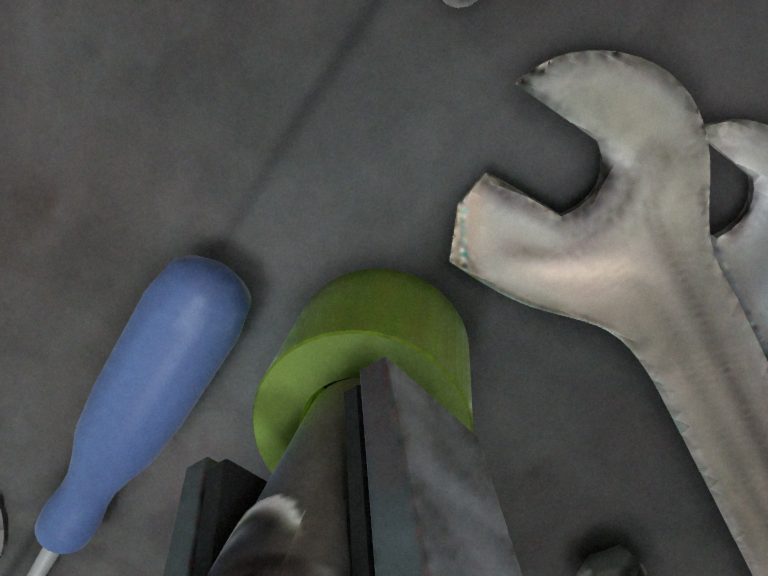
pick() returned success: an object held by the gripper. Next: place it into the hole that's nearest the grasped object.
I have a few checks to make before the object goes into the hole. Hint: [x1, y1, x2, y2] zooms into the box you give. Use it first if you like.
[230, 166, 640, 576]
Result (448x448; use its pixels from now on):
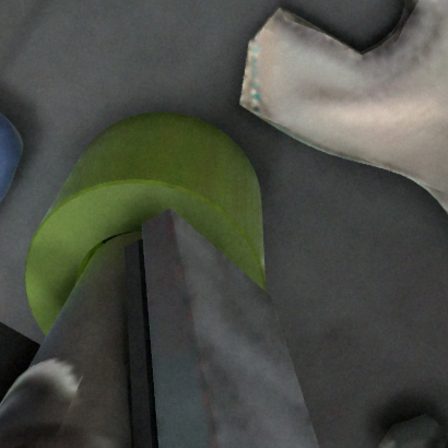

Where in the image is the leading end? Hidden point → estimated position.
(149, 292)

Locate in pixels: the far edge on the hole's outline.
(129, 347)

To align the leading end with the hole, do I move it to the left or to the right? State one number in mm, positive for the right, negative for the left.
-1.0

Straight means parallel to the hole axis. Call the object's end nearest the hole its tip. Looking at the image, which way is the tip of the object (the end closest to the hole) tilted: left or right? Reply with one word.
right

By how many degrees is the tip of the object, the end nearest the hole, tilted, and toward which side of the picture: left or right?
5° to the right

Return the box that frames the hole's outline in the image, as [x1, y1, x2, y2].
[75, 231, 210, 349]

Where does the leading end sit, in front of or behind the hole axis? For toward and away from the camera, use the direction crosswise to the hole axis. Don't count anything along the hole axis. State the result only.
in front

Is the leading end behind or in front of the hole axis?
in front

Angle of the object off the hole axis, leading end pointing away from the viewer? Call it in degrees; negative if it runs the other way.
1

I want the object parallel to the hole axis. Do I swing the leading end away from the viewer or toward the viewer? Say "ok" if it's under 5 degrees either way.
ok

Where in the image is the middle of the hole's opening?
(142, 292)

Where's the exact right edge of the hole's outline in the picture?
(209, 308)

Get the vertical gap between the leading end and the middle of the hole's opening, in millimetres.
3.9 mm

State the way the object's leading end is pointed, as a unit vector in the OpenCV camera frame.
[0.18, -0.32, 0.93]

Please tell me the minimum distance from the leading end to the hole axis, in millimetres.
3.2 mm
